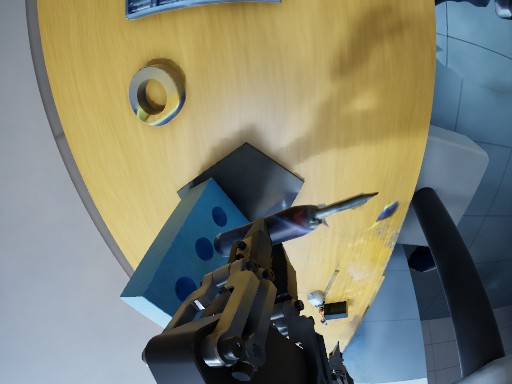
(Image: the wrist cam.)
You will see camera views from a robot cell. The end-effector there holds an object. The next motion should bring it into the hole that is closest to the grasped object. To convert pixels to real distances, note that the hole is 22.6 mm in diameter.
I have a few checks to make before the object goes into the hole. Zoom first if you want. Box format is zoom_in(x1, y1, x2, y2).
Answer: zoom_in(170, 180, 300, 310)
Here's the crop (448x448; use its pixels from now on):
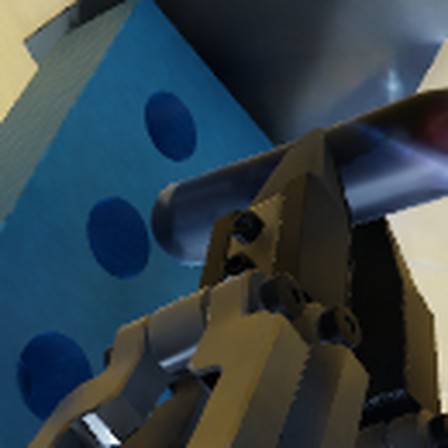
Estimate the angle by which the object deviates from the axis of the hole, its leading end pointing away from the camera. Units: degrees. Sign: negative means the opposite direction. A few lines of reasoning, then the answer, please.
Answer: If it were straight, the object would be seen about 49° from end-on
It's seen about 43° from end-on
Its back end leans 49 - 43 = 6° nearer to the camera, so its leading end points further from the camera
Answer: 6
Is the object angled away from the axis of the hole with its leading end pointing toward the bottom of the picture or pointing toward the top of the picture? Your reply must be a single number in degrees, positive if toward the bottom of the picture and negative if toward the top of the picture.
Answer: 0
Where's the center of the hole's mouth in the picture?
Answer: (119,237)
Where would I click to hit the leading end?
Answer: (174,227)
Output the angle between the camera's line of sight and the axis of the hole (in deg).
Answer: 45
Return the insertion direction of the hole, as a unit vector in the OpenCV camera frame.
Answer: [-0.81, 0.35, 0.47]
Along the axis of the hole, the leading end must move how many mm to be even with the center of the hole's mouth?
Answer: 19.5 mm
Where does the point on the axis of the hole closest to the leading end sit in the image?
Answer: (172,221)
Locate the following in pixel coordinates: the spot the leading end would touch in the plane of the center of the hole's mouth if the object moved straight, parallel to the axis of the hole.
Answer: (121,243)
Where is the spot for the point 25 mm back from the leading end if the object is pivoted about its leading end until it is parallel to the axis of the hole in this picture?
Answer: (253,203)
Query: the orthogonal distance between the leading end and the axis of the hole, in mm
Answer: 1.7
